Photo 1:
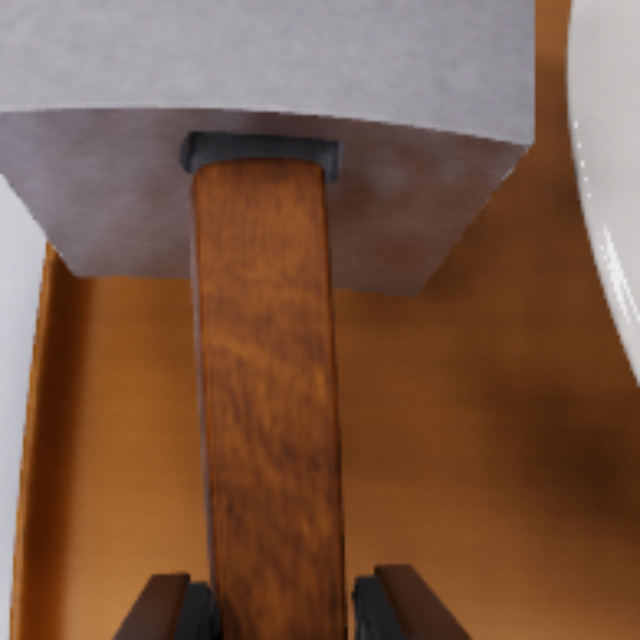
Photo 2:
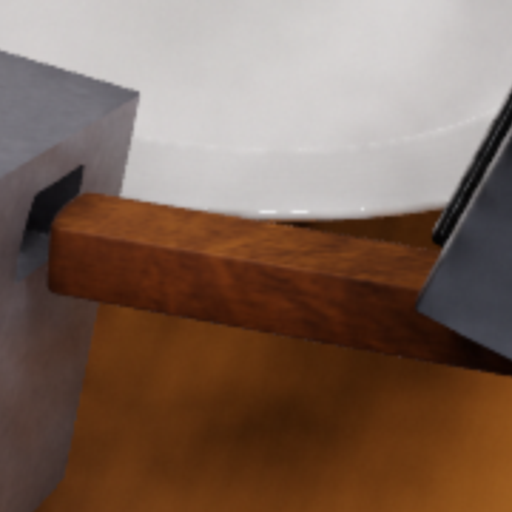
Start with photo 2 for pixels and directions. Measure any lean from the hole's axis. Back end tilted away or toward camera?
away
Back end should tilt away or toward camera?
toward
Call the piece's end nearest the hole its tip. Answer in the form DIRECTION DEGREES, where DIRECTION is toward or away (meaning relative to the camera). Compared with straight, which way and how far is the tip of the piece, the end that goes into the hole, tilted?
toward 4
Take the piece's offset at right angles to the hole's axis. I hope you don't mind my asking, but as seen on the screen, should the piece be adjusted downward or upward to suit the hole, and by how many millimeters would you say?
Upward, 1.9 mm
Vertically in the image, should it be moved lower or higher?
Higher
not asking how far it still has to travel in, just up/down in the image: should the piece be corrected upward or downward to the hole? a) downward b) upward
b
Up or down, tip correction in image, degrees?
Up 9°
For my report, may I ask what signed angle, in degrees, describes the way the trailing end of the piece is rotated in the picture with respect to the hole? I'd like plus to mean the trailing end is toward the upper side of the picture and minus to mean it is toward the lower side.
+9°
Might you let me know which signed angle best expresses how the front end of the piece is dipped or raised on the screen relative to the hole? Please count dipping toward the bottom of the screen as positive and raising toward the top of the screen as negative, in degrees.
+9°
